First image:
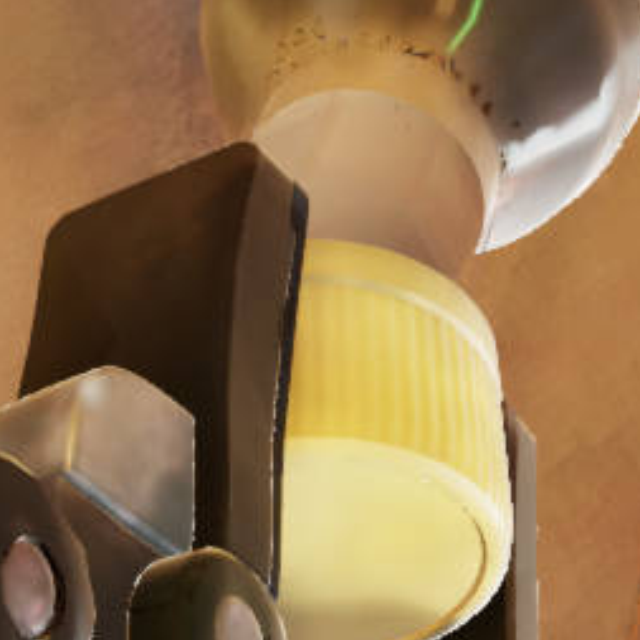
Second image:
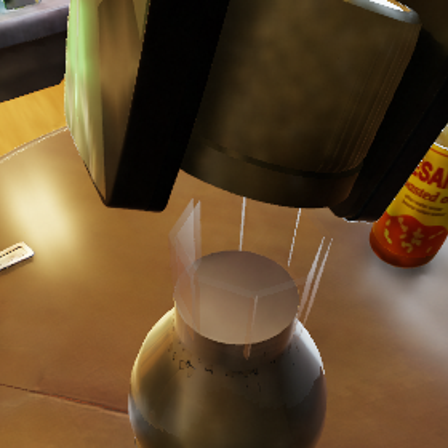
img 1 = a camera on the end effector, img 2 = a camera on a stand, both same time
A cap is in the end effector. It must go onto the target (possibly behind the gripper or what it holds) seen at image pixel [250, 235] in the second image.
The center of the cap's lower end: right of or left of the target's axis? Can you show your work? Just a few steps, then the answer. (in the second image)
Leading end at (244, 145), target at (250, 235)
Gap along the axis ≈ 15.0 mm
Pushed straight on, it lands at (237, 230)
Its miss has a component of 13.4 px left
Scale that way ≈ 5.82 px/mm
Offset = 13.4 / 5.82 = 2.3 mm
So: Left
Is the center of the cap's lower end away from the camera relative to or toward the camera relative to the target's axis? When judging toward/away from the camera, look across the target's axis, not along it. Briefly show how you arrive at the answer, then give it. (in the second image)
The second image: leading end at (244, 145), target at (250, 235)
The first image: leading end at (301, 374), target at (325, 299)
Let g be the gap along the axis, d the offset away from the second image's camera, and s the offset to the right in the second image
s ≈ -2.3 mm
In the second image it looks 12.1 mm out along the axis: 0.76 g + 0.65 d + 0.01 s = 12.1
In the first image it looks 0.3 mm across the axis (right is positive): 0.95 d + 0.32 s = 0.3
Solving: g = 15.0 mm, d = 1.1 mm
So: Away
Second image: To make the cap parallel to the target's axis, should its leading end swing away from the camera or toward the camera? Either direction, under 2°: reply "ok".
Away
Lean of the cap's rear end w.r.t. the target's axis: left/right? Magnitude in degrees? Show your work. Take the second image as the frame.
Leading end at (244, 145)
10 mm back along its center line: (268, 66)
If it were straight, that would be at (250, 68)
The difference has a component of 17.9 px right
At about 7.87 px/mm, that's 17.9 / 7.87 = 2.3 mm
Its rear end leans asin(2.3 / 10) = 13° that way, so its leading end points left
So: Right, 13°
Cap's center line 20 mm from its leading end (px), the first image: (304, 568)
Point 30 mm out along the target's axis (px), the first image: (250, 506)
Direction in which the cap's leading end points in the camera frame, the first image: [-0.03, -0.73, 0.68]
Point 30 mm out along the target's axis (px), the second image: (273, 26)
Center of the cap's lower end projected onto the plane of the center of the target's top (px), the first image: (336, 279)
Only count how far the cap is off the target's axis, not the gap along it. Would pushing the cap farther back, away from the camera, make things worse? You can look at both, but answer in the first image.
No
